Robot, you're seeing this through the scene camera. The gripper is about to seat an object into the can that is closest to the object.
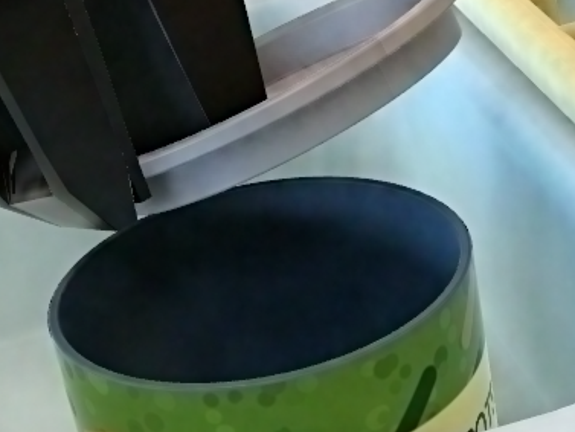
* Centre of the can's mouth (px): (257, 271)
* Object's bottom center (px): (290, 119)
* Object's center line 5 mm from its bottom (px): (275, 91)
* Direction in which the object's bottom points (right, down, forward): [0.46, 0.85, 0.26]
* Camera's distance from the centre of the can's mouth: 26.3 cm
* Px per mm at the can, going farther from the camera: 3.1
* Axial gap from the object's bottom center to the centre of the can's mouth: 13 mm
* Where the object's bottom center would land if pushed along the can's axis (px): (303, 192)

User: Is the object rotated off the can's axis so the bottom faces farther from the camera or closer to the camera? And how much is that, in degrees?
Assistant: Closer, 12 degrees

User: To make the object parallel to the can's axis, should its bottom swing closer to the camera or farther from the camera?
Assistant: Farther

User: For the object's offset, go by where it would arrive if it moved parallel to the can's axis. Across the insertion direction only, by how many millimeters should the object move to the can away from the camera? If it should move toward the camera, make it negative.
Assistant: -24 mm

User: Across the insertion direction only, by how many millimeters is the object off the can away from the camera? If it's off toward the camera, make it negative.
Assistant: +24 mm

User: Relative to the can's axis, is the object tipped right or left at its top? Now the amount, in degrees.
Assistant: Left, 16 degrees

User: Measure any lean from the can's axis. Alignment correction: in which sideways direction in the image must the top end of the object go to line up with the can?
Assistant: Right
